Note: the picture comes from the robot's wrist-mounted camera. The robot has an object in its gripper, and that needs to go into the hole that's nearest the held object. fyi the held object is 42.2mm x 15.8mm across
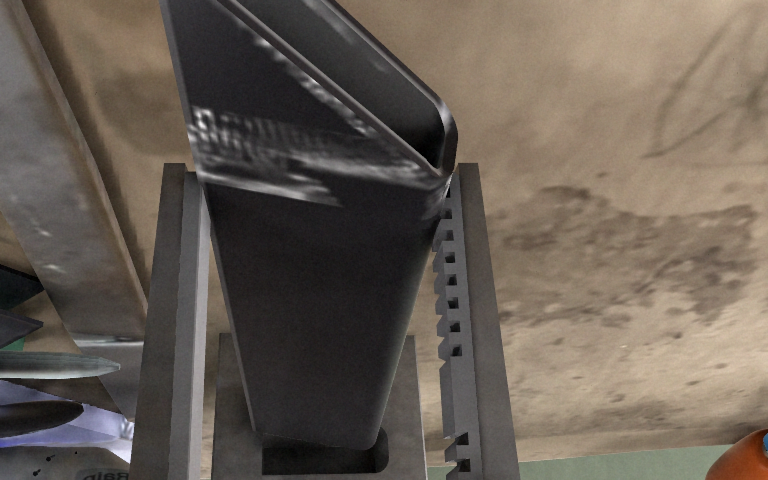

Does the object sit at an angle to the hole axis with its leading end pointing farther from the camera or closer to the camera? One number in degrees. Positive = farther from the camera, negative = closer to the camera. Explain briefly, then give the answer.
If it were straight, the object would be seen about 18° from end-on
It's seen about 17° from end-on
Its back end leans 18 - 17 = 1° closer to the camera, so its leading end points farther from the camera
Answer: 1
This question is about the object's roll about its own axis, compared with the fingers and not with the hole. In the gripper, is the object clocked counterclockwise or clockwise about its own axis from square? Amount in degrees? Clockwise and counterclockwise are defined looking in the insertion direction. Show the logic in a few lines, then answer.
Across its leading end, its midline runs from x=258, y=408 to x=378, y=430
Square in the fingers, that would run from x=256, y=420 to x=378, y=417
So it's rolled about 12° clockwise
Answer: 12° clockwise
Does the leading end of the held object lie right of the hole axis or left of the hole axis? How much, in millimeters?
5.8 mm left
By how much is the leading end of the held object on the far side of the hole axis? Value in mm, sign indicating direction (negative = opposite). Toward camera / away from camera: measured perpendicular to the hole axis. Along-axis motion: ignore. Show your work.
Leading end at x=318, y=419, hole at x=326, y=448
Gap along the axis ≈ 2.5 mm
Pushed straight in, it lands at x=317, y=421
Its miss has a component of 23.3 px farther from the camera
Scale that way ≈ 2.86 px/mm
Offset = 23.3 / 2.86 = 8.1 mm
Answer: 8.1
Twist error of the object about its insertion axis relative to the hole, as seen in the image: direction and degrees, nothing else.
clockwise 12°
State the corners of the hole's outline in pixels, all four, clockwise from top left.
x=262, y=424, x=386, y=423, x=389, y=472, x=261, y=475
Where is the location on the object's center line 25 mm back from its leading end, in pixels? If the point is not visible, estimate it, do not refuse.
x=319, y=395
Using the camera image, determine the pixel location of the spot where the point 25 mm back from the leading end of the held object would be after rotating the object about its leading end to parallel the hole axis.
x=325, y=395
